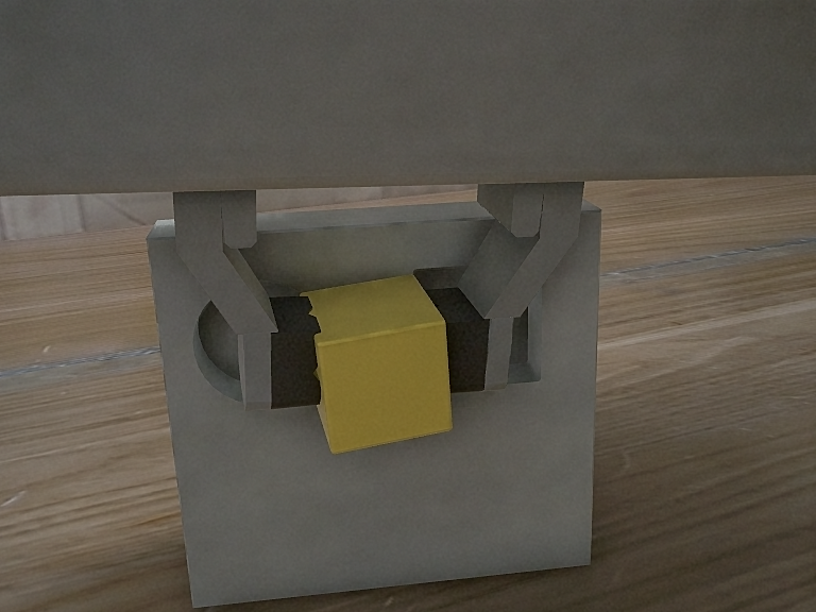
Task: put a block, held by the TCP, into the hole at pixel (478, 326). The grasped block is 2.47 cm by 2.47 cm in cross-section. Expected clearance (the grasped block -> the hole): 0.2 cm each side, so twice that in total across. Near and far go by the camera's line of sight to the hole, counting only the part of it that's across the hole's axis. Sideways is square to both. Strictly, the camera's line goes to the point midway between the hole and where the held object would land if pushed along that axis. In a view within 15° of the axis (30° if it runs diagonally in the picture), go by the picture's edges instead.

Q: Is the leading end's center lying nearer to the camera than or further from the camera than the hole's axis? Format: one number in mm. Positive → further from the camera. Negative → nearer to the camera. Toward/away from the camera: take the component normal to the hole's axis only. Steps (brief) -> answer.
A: Leading end at [362, 334], hole at [478, 326]
Gap along the axis ≈ 2.6 mm
Pushed straight in, it lands at [361, 330]
Its miss has a component of 44.1 px nearer to the camera
Scale that way ≈ 4.26 px/mm
Offset = 44.1 / 4.26 = 10.4 mm
=> -10.4
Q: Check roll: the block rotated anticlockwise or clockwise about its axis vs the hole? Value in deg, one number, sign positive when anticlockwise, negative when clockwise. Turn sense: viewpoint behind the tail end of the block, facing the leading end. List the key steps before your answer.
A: Across its leading end, its midline runs from [305, 345] to [417, 324]
Matched to the hole, that would run from [305, 341] to [417, 328]
So it's rolled about 4° anticlockwise
=> 4
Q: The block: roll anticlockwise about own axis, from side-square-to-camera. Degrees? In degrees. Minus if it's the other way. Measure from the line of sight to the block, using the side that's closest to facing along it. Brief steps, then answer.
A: Across its leading end, its midline runs from [305, 345] to [417, 324]
Square to the camera, that would run from [310, 359] to [414, 310]
So it's rolled about 17° clockwise
=> -17
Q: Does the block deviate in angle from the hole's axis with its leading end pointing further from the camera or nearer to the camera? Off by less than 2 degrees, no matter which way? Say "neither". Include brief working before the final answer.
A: If it were straight, the block would be seen about 20° from end-on
It's seen about 28° from end-on
Its tail end leans 28 - 20 = 8° further from the camera, so its leading end points nearer to the camera
=> nearer
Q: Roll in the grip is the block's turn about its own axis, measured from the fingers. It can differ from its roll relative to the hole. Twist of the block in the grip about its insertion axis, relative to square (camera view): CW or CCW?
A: CCW
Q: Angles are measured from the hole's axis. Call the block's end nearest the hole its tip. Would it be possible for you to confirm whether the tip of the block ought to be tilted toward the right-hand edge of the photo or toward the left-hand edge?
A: It ought to be tilted toward the right-hand edge.
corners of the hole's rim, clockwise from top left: [412, 269], [542, 260], [541, 381], [417, 391]
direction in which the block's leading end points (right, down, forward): [-0.24, -0.39, 0.89]
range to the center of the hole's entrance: 20.0 cm
